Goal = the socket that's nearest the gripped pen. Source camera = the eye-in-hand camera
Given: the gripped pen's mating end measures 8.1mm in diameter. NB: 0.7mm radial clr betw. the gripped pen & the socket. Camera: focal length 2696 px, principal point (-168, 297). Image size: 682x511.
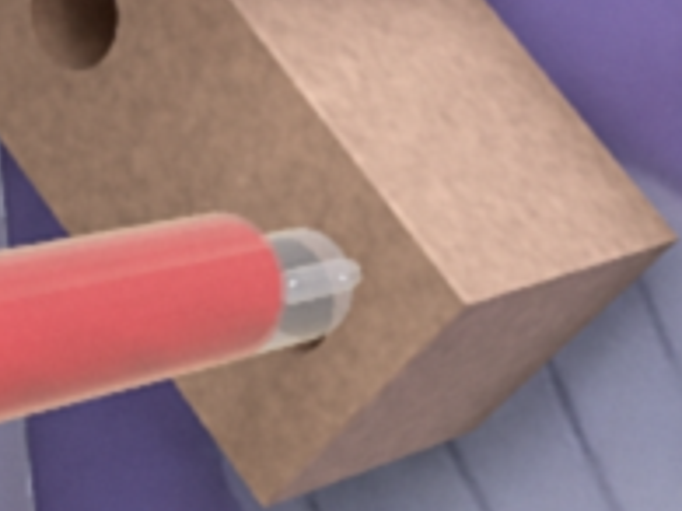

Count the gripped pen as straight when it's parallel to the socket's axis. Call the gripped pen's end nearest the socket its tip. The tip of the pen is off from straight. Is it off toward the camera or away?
away
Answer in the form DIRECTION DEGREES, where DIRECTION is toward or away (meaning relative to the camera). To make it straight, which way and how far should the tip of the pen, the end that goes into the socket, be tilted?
toward 8
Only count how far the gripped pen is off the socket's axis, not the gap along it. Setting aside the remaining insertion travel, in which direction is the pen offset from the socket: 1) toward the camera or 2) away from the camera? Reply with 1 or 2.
1
